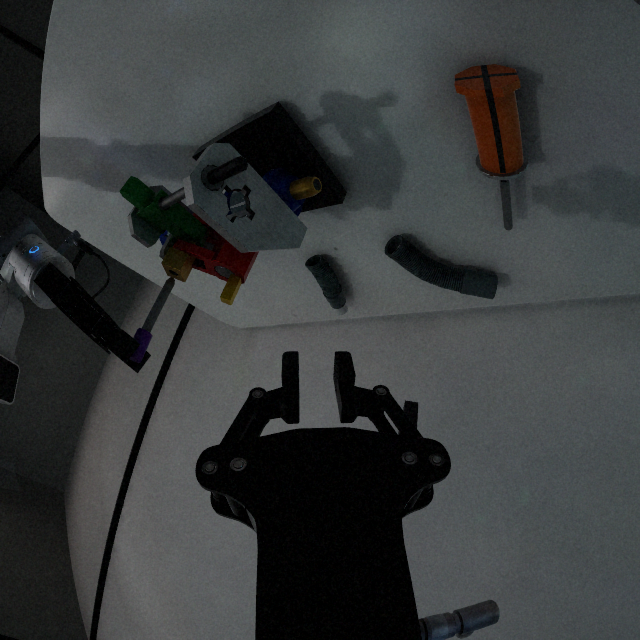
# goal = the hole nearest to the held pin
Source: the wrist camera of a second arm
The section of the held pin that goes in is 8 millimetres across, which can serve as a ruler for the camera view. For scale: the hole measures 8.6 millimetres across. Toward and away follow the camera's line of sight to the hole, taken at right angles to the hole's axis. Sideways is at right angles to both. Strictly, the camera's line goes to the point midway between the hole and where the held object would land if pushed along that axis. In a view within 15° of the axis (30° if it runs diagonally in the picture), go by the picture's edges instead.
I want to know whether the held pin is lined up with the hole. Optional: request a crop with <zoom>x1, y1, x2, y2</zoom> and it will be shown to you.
<zoom>110, 230, 210, 330</zoom>
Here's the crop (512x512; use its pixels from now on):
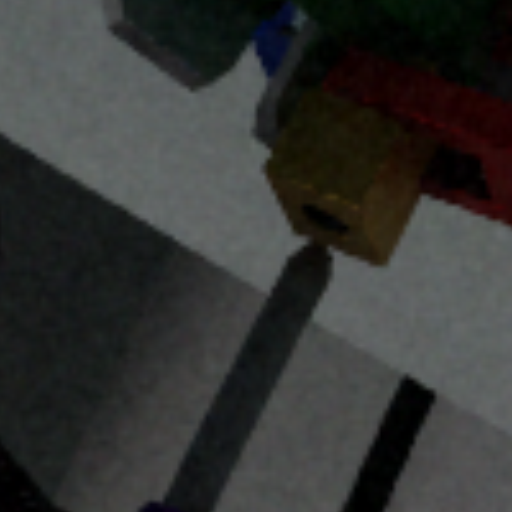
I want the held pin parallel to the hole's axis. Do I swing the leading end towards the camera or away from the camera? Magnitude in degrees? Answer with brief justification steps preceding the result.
If it were straight, the held pin would be seen about 73° from end-on
It's seen about 64° from end-on
Its back end leans 73 - 64 = 9° towards the camera, so its leading end points away from the camera
So: 9° towards
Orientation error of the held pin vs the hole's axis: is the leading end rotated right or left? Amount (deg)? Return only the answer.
2° right
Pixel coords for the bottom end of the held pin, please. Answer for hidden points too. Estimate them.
[319, 250]
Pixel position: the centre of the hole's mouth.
[324, 220]
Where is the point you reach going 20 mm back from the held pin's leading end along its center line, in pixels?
[266, 349]
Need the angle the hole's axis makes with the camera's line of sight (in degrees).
72
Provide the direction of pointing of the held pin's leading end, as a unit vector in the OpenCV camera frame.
[0.23, -0.85, 0.48]
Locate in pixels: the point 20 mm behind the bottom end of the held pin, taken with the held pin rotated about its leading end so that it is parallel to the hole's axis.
[266, 356]
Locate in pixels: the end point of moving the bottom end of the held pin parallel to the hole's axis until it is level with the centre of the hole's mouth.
[324, 240]
